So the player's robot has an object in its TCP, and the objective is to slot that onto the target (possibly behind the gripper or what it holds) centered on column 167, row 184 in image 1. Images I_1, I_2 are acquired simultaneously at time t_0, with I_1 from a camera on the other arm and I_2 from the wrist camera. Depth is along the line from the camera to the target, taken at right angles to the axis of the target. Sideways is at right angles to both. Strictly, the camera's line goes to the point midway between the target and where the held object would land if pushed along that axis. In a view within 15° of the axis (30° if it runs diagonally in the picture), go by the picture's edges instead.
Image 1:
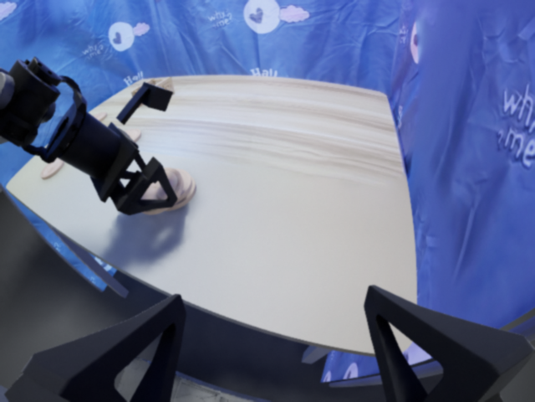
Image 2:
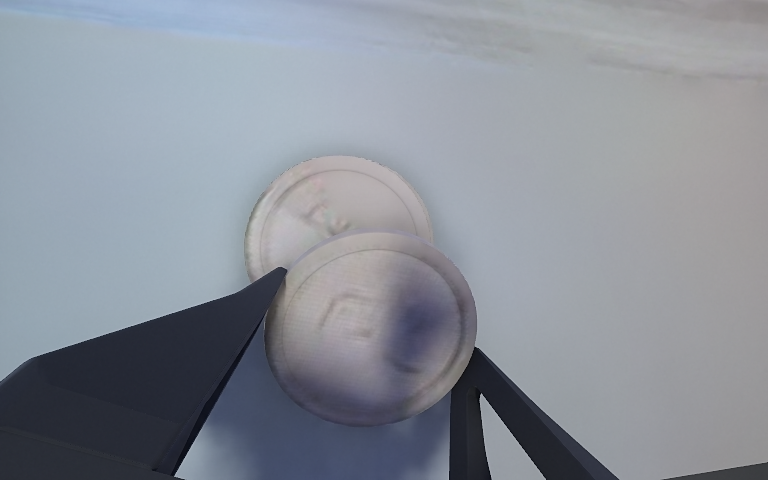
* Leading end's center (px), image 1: (159, 191)
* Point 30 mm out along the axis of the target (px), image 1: (161, 169)
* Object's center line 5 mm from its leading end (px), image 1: (157, 189)
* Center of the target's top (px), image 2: (343, 249)
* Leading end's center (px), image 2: (373, 326)
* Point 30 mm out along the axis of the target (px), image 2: (349, 257)
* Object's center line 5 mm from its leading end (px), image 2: (374, 332)
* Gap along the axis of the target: 14 mm
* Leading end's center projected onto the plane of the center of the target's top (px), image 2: (367, 315)
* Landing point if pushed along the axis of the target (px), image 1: (162, 198)
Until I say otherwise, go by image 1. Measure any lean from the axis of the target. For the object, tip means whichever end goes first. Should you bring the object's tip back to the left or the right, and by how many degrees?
The left, 9.5°
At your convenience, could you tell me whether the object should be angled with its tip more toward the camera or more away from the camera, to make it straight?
Toward
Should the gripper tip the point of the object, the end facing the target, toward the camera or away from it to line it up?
Toward the camera
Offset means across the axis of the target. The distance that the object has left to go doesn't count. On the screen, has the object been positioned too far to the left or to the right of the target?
It has been positioned too far to the left.
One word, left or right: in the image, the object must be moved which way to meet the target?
right
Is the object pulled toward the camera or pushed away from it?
pulled
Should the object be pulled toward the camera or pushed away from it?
pushed
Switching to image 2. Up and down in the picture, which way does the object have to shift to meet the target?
Up
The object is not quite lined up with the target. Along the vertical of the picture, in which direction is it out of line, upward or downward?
Downward
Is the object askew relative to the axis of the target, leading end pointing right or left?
Right
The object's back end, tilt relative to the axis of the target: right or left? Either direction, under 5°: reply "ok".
ok
